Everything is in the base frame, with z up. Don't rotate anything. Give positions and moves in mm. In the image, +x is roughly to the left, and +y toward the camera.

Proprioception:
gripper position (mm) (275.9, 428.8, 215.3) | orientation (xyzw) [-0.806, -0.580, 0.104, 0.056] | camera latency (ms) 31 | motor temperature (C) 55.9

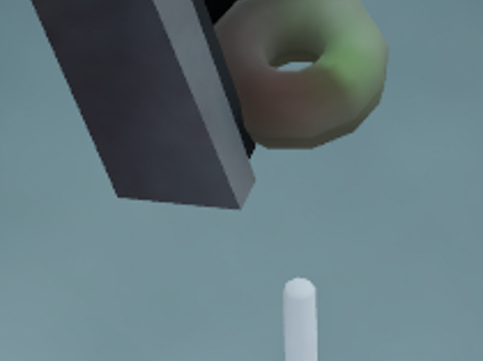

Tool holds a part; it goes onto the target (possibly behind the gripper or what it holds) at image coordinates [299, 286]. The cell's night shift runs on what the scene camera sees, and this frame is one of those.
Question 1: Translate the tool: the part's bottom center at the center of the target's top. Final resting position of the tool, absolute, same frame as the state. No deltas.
(276.4, 426.3, 186.8)
